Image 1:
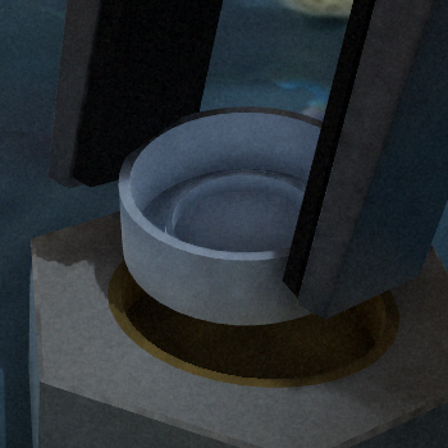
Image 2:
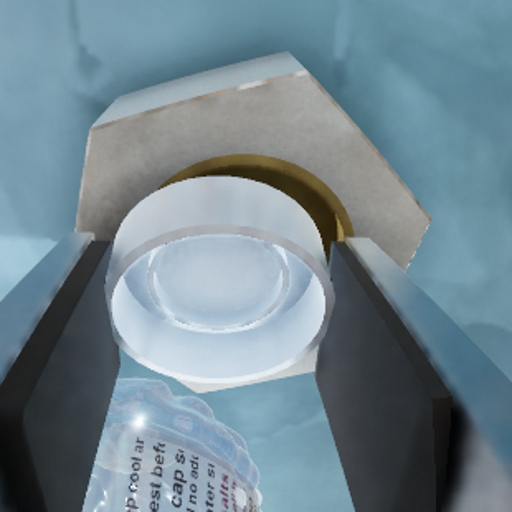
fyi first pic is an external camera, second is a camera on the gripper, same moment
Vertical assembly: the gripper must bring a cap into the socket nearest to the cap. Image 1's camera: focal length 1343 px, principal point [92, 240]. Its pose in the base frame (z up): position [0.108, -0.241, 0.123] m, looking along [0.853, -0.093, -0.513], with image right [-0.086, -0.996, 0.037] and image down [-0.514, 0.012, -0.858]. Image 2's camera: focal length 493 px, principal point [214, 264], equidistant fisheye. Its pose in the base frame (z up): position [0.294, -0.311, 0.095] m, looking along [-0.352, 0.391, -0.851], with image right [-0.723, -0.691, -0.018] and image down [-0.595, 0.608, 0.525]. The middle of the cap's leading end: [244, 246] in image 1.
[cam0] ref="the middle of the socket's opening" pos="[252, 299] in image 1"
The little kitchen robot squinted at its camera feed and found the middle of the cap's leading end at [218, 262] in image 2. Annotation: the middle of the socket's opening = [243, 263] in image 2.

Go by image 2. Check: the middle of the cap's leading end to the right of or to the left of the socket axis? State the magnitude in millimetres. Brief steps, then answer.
Leading end at [218, 262], socket at [243, 263]
Gap along the axis ≈ 5.2 mm
Pushed straight in, it lands at [218, 246]
Its miss has a component of 24.5 px left
Scale that way ≈ 5.76 px/mm
Offset = 24.5 / 5.76 = 4.3 mm
Answer: Left, 4.3 mm

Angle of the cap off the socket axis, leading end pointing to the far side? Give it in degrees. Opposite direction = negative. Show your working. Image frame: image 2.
If it were straight, the cap would be seen about 31° from end-on
It's seen about 42° from end-on
Its rear end leans 42 - 31 = 11° to the far side, so its leading end points to the near side
Answer: -11

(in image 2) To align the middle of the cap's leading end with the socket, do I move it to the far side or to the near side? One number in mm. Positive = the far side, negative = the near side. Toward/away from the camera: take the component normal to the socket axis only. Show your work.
Image 2: leading end at [218, 262], socket at [243, 263]
Image 1: leading end at [244, 246], socket at [252, 299]
Let g be the gap along the axis, d the offset away from image 2's camera, and s the offset to the right in image 2
s ≈ -4.2 mm
In image 2 it looks -0.4 mm out along the axis: 0.52 g + 0.85 d + 0.04 s = -0.4
In image 1 it looks 7.2 mm out along the axis: 0.84 g - 0.47 d - 0.27 s = 7.2
Solving: g = 5.3 mm, d = -3.5 mm
Answer: +3.5

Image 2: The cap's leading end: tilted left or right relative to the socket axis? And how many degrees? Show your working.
Leading end at [218, 262]
10 mm back along its center line: [218, 307]
If it were straight, that would be at [217, 297]
The difference has a component of 1.0 px right
At about 6.8 px/mm, that's 1.0 / 6.8 = 0.1 mm
Its rear end leans asin(0.1 / 10) = 1° that way, so its leading end points left
Answer: Left, 1 degree
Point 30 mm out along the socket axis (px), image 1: [275, 102]
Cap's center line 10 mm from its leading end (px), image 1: [245, 190]
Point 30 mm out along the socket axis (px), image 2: [249, 387]
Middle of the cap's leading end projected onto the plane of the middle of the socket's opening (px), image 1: [241, 278]
